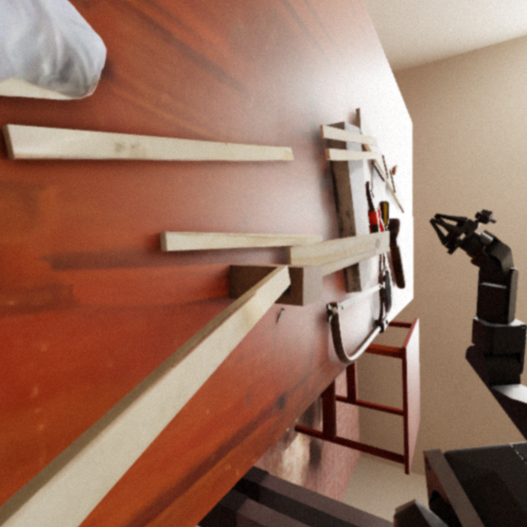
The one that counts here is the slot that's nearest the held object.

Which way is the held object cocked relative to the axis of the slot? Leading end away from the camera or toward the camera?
Away
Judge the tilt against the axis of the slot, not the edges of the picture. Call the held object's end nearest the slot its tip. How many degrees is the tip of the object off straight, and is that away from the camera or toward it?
6°, away from the camera
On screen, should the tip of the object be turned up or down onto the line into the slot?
down
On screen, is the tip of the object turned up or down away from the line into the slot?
up
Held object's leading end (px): [285, 274]
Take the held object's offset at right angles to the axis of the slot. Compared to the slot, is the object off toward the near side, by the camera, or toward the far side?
Toward the near side, 9 mm.
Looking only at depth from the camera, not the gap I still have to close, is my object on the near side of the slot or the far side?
It's on the near side.
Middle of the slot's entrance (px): [285, 284]
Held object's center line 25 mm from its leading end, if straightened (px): [269, 276]
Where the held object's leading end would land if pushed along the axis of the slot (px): [294, 273]
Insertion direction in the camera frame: [0.51, -0.02, 0.86]
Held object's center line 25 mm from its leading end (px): [274, 285]
